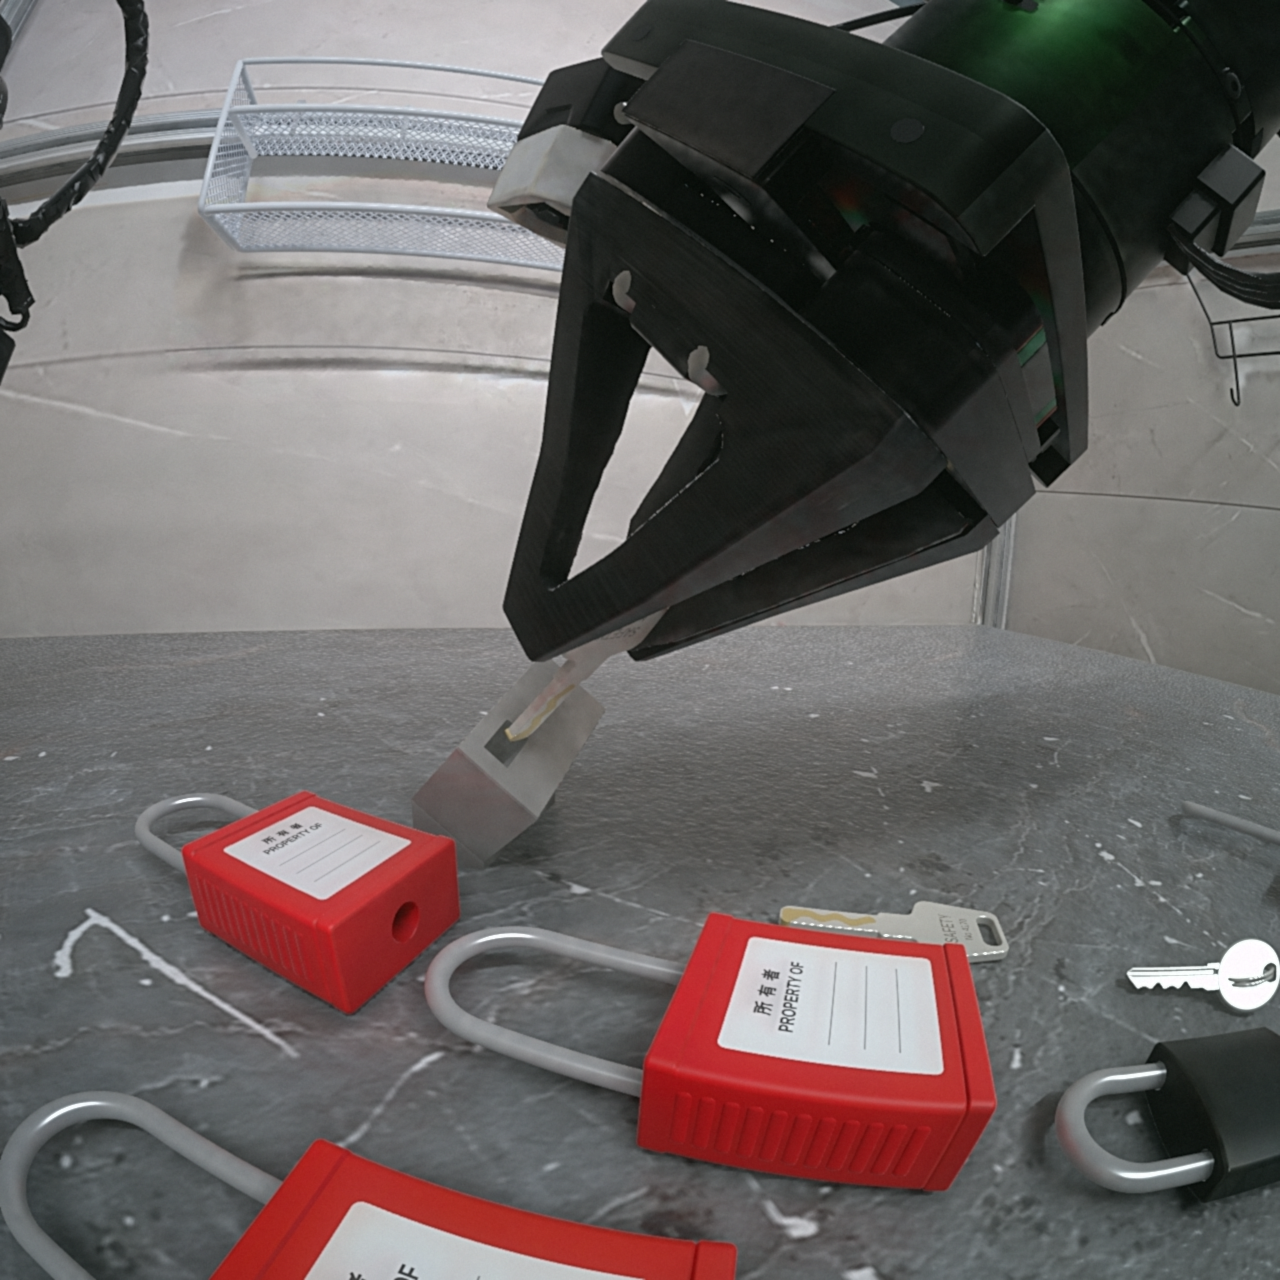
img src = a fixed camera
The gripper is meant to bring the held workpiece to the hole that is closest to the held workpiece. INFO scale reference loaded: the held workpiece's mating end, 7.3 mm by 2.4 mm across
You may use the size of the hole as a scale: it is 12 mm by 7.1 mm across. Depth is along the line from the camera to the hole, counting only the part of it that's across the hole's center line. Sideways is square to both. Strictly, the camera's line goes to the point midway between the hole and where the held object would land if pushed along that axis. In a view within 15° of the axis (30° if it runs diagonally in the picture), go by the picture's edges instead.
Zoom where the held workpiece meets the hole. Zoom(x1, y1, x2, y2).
zoom(450, 660, 620, 830)
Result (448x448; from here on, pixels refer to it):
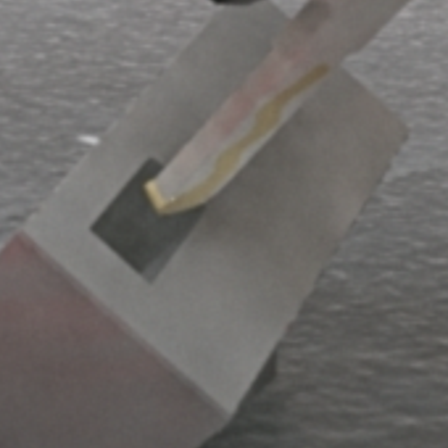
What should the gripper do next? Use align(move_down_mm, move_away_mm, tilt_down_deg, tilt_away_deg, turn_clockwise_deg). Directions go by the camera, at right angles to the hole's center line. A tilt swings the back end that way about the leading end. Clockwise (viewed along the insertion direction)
align(-0.2, -1.9, 2, -1, -27)
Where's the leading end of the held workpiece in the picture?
[171, 201]
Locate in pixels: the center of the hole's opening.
[150, 217]
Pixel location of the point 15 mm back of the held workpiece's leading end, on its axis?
[262, 103]
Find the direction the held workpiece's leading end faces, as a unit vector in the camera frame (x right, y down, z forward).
[-0.61, 0.62, 0.49]
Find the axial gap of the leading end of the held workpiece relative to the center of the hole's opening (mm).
1.3
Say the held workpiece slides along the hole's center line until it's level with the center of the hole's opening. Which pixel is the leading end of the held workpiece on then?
[163, 209]
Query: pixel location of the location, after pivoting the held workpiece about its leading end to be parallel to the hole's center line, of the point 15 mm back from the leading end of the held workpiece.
[264, 107]
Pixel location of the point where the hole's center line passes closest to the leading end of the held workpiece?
[158, 210]
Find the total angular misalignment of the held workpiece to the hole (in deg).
2
